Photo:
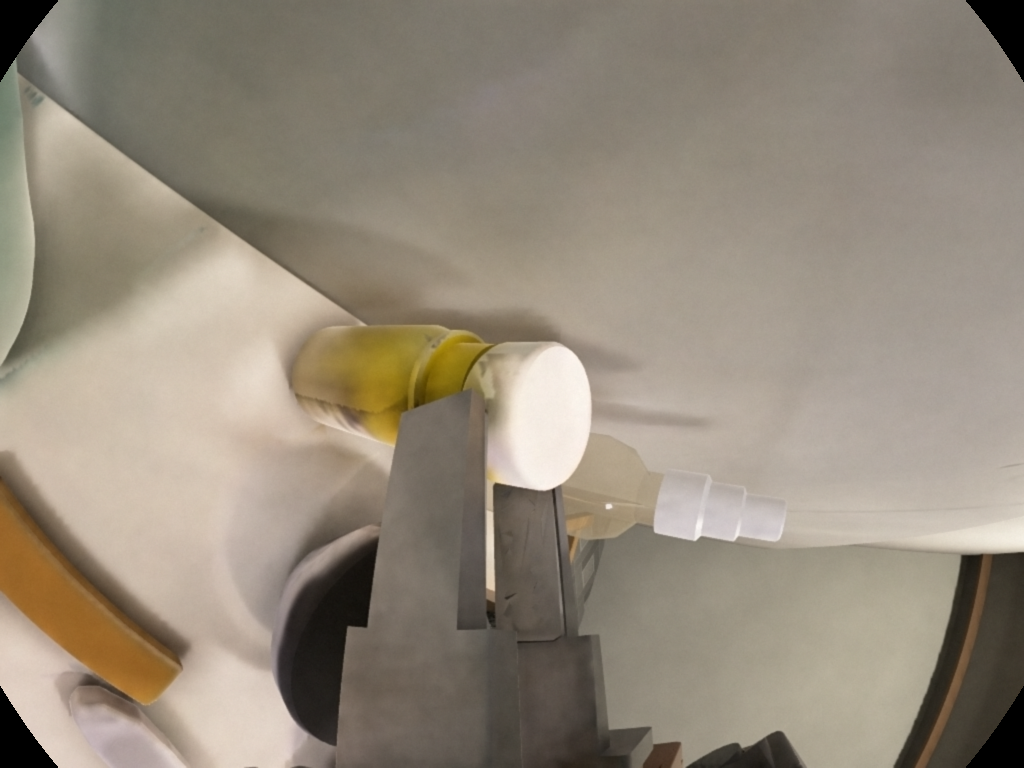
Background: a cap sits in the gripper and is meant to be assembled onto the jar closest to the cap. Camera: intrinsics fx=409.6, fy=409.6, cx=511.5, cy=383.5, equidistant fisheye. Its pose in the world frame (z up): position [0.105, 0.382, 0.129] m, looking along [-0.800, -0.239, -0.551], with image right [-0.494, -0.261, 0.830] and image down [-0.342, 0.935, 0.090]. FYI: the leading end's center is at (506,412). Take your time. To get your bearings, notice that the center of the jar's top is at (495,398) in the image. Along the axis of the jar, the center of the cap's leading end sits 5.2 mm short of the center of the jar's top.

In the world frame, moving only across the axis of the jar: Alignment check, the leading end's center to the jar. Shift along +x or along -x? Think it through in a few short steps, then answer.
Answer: Move toward the bottom of the picture ≈ -2.8 mm, along [-0.22, 0.98, 0.00]
Move to the far side ≈ 2.4 mm, along [-0.98, -0.22, 0.00]
x: -2.8 × -0.22 + 2.4 × -0.98 = -1.7 mm
=> -x

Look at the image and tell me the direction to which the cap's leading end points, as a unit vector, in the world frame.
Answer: [-0.10, 0.04, -0.99]

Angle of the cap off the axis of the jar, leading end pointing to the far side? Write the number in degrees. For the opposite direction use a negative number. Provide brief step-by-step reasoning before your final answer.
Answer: If it were straight, the cap would be seen about 56° from end-on
It's seen about 51° from end-on
Its back end leans 56 - 51 = 5° to the near side, so its leading end points to the far side
=> 5

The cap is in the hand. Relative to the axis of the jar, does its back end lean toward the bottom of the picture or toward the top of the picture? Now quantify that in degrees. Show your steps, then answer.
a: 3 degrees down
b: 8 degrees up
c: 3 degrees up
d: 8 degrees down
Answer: Leading end at (506,412)
10 mm back along its center line: (543,415)
If it were straight, that would be at (545,418)
The difference has a component of 2.8 px toward the top of the picture
At about 4.73 px/mm, that's 2.8 / 4.73 = 0.6 mm
Its back end leans asin(0.6 / 10) = 3° that way, so its leading end points toward the bottom of the picture
=> c

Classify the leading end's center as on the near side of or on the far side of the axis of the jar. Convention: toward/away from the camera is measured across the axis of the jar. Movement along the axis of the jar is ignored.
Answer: near side

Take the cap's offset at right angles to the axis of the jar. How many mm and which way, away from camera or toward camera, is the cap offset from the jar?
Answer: 2.4 mm toward the camera.

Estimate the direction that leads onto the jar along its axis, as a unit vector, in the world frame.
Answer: [0.00, 0.00, -1.00]

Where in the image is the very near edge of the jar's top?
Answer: (460,392)

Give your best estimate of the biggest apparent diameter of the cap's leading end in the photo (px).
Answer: 140

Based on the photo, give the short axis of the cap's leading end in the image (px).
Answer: 88

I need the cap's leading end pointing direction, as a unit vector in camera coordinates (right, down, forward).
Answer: [-0.79, -0.02, 0.62]

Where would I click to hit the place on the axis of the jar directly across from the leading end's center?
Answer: (513,401)

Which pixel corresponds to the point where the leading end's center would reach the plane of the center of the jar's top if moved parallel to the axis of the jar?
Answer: (487,409)

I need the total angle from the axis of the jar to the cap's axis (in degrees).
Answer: 6
